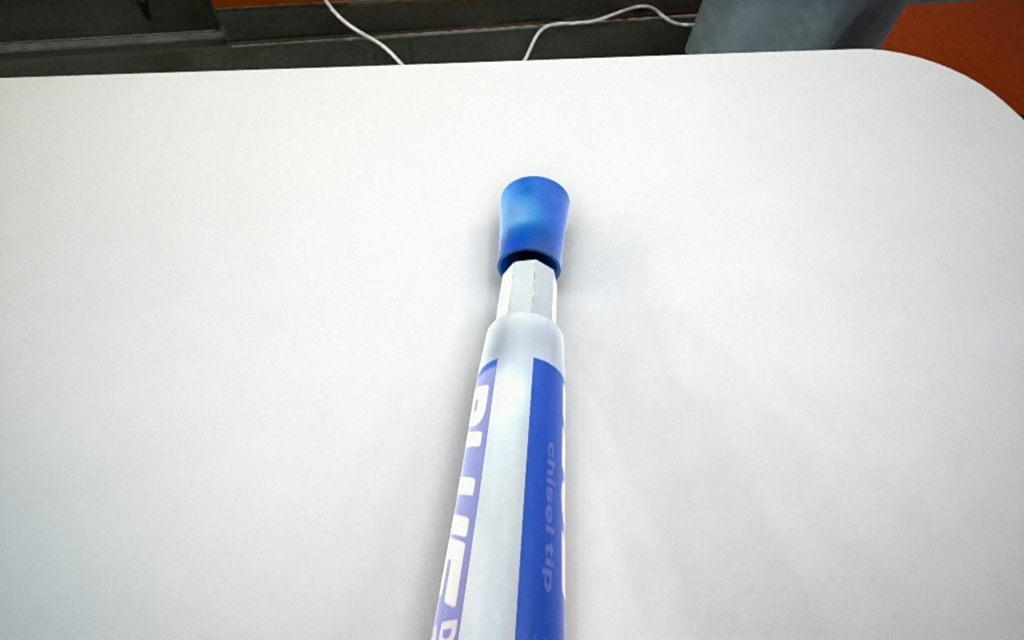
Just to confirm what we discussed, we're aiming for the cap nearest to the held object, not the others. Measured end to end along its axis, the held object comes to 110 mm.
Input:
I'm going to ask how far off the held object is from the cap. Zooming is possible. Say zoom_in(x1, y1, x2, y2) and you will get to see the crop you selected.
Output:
zoom_in(400, 210, 650, 460)
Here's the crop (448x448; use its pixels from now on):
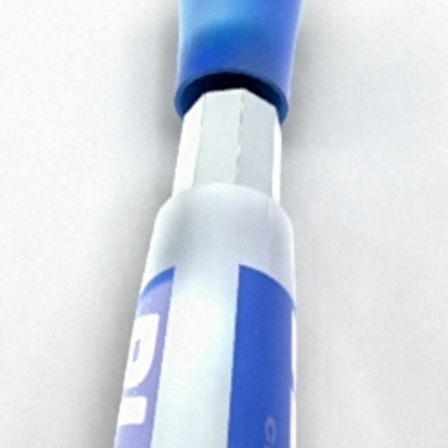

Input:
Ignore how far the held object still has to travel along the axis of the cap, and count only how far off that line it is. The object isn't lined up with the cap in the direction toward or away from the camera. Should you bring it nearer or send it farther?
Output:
Farther

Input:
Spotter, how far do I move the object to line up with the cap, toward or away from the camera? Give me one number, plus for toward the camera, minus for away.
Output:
-2.8 mm

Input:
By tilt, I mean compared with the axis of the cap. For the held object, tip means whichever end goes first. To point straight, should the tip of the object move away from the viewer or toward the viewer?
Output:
toward

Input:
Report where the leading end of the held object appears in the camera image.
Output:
(232, 127)

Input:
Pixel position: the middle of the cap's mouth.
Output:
(230, 106)

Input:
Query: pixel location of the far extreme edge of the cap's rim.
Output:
(228, 138)

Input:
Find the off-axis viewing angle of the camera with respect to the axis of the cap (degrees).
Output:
51°

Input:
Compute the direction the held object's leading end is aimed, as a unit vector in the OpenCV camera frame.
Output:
[0.08, -0.70, 0.71]

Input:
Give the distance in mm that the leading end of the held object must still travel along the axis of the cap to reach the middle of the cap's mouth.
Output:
5.7 mm

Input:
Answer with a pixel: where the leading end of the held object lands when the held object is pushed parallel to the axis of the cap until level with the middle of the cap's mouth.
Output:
(235, 94)

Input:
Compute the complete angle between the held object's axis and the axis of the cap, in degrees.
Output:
12°

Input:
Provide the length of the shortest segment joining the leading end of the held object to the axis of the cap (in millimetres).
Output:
2.8 mm
